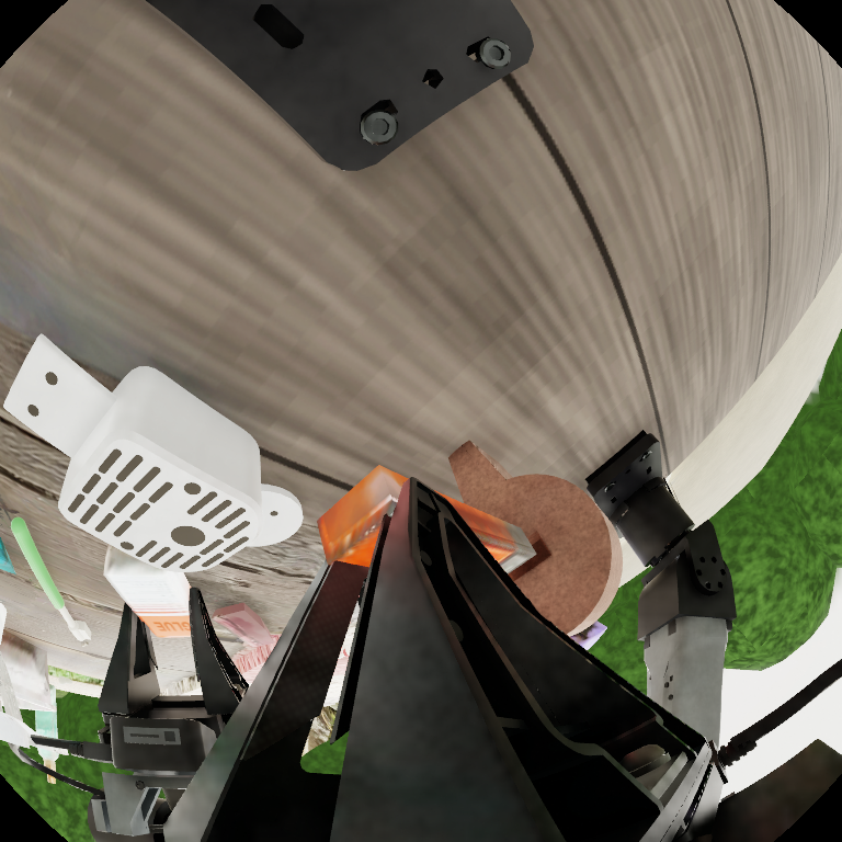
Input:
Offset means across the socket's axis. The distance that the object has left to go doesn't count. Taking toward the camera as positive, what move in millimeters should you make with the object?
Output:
-1.6 mm
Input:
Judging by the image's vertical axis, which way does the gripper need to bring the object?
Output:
Up
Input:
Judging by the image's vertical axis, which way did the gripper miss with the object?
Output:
Down
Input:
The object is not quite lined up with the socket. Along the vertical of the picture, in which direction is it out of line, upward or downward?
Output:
Downward
